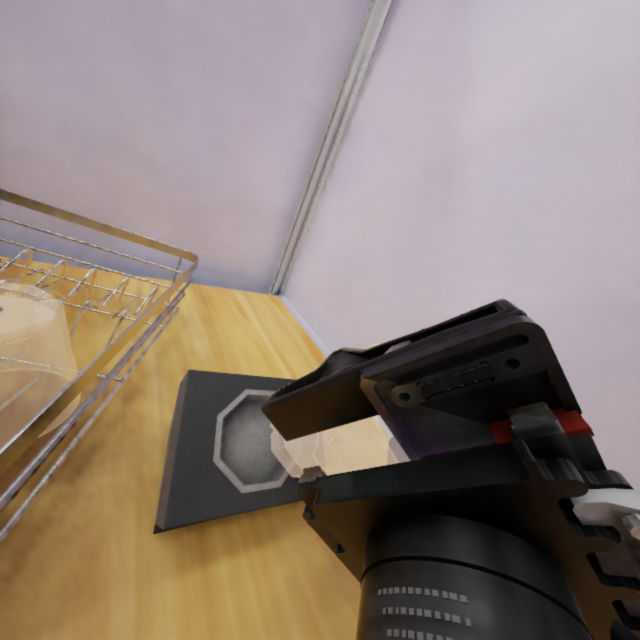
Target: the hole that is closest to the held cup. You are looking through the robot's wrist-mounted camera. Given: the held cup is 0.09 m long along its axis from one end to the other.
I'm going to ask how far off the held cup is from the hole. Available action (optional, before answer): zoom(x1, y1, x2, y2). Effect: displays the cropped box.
zoom(190, 350, 400, 560)
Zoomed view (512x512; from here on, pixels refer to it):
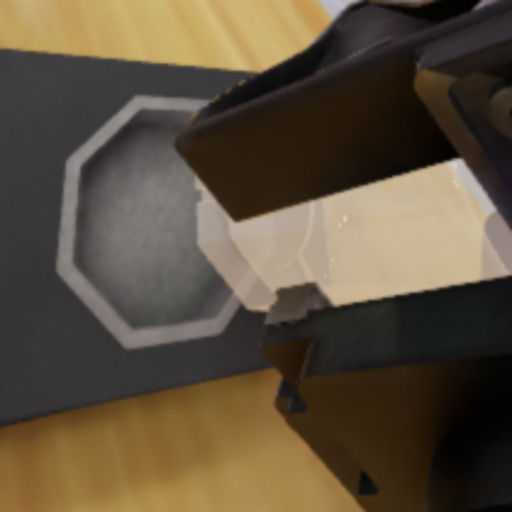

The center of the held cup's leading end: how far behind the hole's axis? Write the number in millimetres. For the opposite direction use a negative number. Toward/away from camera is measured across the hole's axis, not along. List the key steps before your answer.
Leading end at [266, 195], hole at [176, 208]
Gap along the axis ≈ 25.0 mm
Pushed straight in, it lands at [231, 207]
Its miss has a component of 53.7 px away from the viewer
Scale that way ≈ 2.64 px/mm
Offset = 53.7 / 2.64 = 20.3 mm
So: 20.3

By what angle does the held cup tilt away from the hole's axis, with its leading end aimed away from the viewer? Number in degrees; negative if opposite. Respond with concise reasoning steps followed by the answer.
If it were straight, the held cup would be seen about 32° from end-on
It's seen about 48° from end-on
Its tail end leans 48 - 32 = 16° away from the viewer, so its leading end points toward the viewer
So: -16
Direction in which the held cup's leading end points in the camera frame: [-0.77, 0.40, 0.50]
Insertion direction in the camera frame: [-0.57, 0.46, 0.68]
